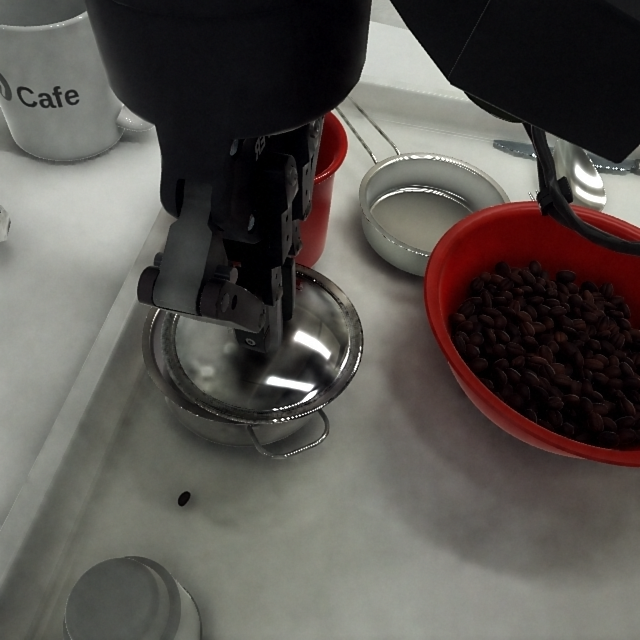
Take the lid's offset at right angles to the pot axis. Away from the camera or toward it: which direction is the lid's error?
Toward the camera.
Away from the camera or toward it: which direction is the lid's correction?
Away from the camera.
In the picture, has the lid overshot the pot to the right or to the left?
It has overshot to the right.
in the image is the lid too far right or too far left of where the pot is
too far right
